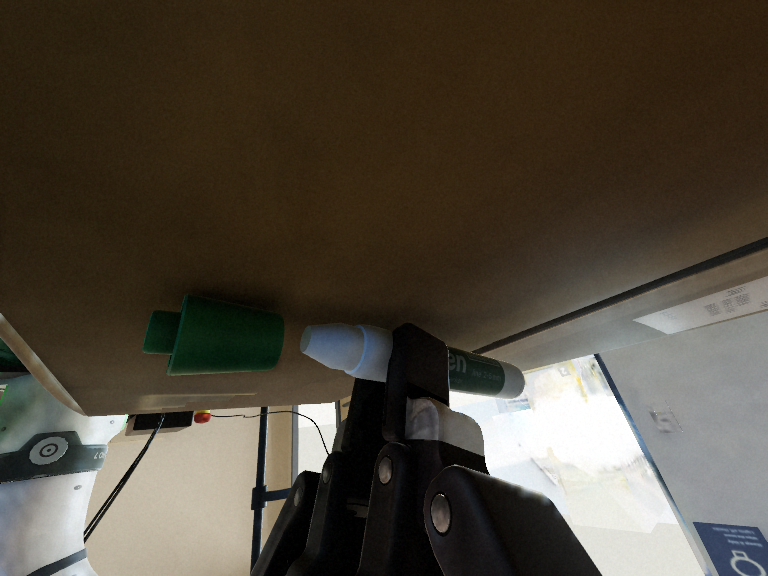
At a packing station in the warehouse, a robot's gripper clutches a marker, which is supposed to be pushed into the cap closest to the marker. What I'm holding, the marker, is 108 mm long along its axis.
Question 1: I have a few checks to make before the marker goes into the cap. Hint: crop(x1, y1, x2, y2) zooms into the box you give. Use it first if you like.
crop(190, 230, 400, 440)
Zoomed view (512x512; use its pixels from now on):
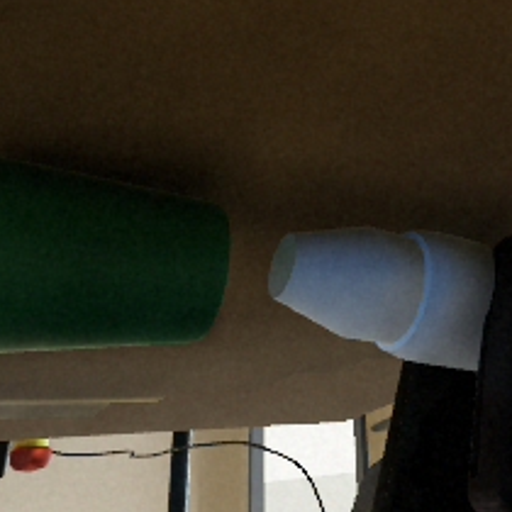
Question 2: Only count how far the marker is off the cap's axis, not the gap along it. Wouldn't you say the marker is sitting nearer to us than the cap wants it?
Yes
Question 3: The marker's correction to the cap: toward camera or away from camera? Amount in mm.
Away from camera, 2.5 mm.
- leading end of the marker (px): (281, 265)
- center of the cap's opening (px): (205, 270)
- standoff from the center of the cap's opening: 8.2 mm
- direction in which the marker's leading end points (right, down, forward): [-0.80, -0.30, -0.53]
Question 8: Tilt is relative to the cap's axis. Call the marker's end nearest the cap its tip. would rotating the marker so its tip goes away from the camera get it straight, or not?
no
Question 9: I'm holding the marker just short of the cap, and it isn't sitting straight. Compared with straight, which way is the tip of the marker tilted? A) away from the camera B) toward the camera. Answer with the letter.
A
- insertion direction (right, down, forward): [-0.78, -0.20, -0.59]
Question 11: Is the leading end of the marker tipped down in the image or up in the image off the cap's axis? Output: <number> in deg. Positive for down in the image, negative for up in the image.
-6.3
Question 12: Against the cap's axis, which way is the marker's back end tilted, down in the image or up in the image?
down
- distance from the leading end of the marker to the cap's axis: 2.9 mm
